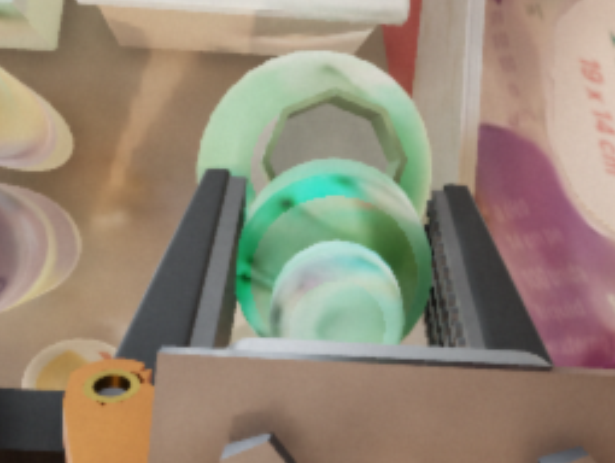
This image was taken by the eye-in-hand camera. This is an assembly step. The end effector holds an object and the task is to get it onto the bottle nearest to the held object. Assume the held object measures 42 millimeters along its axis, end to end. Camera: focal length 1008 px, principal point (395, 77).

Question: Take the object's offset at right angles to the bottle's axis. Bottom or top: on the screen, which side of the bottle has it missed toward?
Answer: bottom

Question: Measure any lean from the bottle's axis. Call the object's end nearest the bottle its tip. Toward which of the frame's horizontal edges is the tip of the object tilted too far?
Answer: Toward the top edge

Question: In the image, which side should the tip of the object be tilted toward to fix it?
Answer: Left

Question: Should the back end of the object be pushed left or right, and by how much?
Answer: Right, 5°

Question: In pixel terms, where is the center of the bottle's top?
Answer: (336, 159)

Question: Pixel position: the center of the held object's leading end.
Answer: (332, 248)

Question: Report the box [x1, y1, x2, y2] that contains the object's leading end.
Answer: [239, 157, 423, 337]

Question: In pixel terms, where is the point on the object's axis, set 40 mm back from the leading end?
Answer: (337, 322)

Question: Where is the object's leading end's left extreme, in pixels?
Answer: (239, 246)

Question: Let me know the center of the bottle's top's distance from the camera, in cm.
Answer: 19.5 cm

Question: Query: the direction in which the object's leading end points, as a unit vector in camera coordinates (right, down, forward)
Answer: [-0.08, -0.10, 0.99]

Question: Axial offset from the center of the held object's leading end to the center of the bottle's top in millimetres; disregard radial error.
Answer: Unclear when looking along the axis: about 2 to 23 mm. A side view would settle it.

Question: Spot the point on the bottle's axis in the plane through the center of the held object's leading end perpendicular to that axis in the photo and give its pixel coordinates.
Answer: (340, 157)

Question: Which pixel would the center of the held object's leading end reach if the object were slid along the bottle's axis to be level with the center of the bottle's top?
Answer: (328, 247)
